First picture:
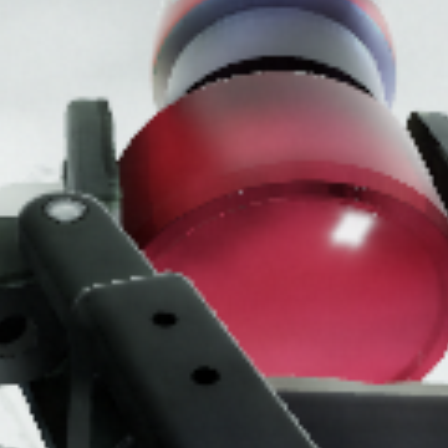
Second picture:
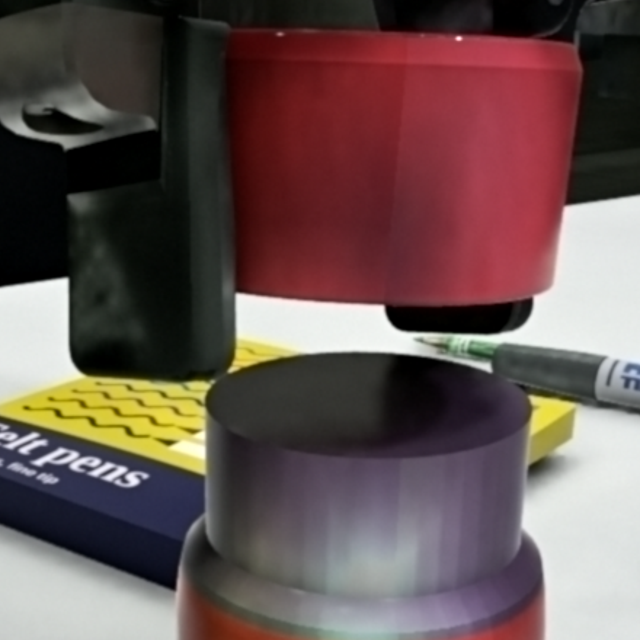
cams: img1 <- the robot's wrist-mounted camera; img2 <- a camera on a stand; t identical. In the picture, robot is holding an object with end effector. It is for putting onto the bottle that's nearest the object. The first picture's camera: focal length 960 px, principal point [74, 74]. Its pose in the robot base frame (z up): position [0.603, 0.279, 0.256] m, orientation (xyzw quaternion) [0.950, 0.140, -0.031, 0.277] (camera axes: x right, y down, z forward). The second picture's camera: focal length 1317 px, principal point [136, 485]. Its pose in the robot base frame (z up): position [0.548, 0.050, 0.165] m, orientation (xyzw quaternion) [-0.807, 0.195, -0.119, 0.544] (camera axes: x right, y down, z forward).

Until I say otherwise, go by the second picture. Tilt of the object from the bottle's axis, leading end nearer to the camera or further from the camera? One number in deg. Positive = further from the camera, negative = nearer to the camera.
-5

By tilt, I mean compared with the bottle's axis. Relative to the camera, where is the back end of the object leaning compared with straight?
Away from the camera

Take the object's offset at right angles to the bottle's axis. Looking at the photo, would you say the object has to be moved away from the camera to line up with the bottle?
Yes

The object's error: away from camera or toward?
Toward the camera.

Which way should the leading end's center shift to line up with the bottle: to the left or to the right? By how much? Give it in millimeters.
4 mm right

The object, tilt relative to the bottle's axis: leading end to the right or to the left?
Left

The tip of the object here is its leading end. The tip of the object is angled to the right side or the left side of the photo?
It is angled to the left side.

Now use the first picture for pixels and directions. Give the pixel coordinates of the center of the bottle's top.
[275, 155]

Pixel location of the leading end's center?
[261, 202]

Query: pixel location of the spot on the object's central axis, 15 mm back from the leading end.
[274, 262]

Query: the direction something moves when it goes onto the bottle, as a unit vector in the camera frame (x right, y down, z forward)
[0.14, -0.52, 0.85]

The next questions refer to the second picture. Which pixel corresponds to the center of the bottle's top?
[366, 397]

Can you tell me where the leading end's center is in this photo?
[342, 270]

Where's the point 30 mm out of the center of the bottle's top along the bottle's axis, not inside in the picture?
[377, 160]

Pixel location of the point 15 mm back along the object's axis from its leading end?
[352, 146]

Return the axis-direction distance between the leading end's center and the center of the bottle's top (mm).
17

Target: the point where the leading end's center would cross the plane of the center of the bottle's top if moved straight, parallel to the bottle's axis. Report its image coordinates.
[337, 398]

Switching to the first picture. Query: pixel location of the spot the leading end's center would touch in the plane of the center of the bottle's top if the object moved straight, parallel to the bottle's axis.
[259, 144]

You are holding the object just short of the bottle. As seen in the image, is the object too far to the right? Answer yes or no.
No

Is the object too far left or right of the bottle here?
left

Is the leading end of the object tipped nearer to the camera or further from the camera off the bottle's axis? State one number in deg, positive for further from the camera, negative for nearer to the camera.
+1
